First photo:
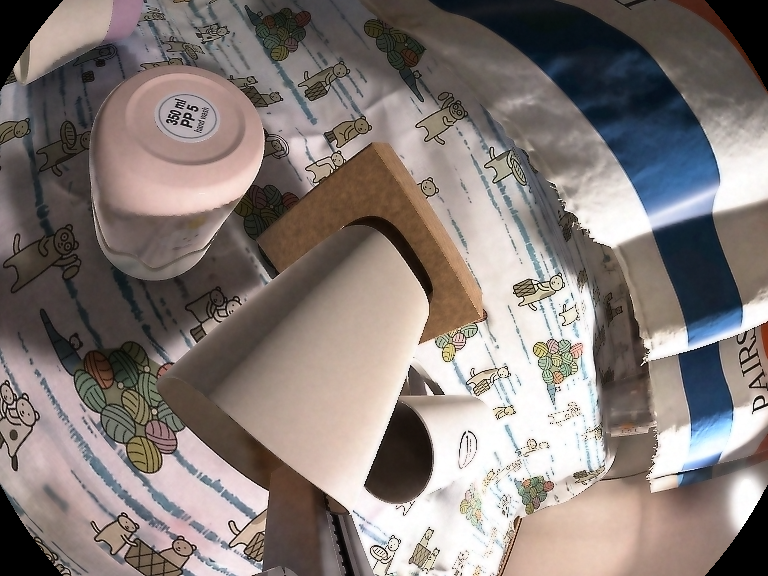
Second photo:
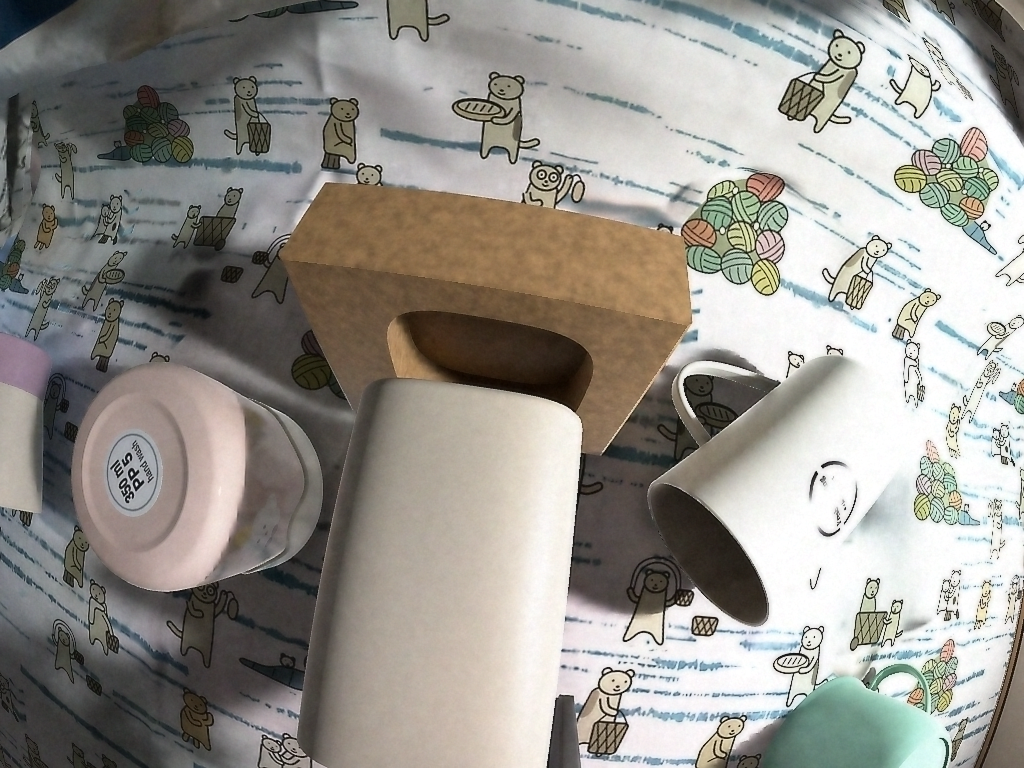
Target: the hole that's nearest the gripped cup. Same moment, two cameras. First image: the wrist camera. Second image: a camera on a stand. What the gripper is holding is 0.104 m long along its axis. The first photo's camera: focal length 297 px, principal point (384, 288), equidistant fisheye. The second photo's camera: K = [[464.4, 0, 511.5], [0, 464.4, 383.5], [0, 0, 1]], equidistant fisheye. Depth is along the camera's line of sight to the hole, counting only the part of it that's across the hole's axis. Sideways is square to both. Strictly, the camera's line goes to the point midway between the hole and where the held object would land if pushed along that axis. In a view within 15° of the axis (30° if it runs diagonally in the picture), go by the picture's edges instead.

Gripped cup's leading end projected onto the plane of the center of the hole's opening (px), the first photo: (371, 275)
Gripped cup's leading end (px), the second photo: (473, 419)
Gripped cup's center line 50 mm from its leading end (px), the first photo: (314, 351)
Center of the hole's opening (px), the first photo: (367, 280)
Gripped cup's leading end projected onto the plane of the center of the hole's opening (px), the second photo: (483, 371)
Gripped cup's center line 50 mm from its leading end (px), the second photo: (448, 577)
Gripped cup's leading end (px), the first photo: (361, 289)
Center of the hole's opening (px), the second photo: (487, 377)
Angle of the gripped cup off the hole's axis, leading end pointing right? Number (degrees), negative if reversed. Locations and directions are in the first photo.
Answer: 1
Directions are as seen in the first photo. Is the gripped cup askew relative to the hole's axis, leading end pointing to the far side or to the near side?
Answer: Near side
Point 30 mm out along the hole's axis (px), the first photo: (349, 304)
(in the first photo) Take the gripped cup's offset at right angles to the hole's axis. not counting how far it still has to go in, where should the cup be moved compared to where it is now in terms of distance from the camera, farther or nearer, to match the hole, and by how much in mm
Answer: farther, 3.9 mm
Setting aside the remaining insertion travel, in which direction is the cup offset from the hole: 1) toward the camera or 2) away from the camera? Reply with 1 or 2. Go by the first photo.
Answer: 1
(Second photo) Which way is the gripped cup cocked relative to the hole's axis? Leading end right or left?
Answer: Left
